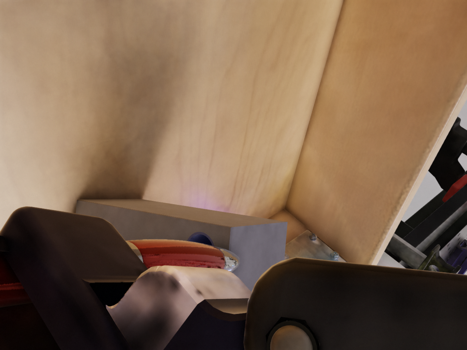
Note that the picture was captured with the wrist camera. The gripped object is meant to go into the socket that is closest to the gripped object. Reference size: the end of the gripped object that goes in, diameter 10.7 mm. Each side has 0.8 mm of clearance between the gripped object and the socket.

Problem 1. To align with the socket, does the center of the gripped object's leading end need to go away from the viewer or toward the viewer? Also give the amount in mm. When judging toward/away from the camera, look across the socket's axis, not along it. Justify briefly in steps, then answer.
Leading end at [235, 261], socket at [199, 251]
Gap along the axis ≈ 2.0 mm
Pushed straight in, it lands at [238, 260]
Its miss has a component of 37.0 px toward the viewer
Scale that way ≈ 2.28 px/mm
Offset = 37.0 / 2.28 = 16.2 mm
=> 16.2 mm away

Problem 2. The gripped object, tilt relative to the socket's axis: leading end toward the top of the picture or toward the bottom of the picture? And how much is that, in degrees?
4° down

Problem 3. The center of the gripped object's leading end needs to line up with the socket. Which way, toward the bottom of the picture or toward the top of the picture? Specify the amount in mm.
5.4 mm up

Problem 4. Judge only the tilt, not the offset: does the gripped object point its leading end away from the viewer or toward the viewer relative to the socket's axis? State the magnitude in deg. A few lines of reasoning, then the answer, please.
If it were straight, the gripped object would be seen about 36° from end-on
It's seen about 29° from end-on
Its rear end leans 36 - 29 = 7° toward the viewer, so its leading end points away from the viewer
=> 7° away

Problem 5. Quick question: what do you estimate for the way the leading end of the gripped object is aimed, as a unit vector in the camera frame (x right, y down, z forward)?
[0.49, 0.14, 0.86]

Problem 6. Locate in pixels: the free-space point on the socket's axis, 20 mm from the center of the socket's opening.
[159, 257]

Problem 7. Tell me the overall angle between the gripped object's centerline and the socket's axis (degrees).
8
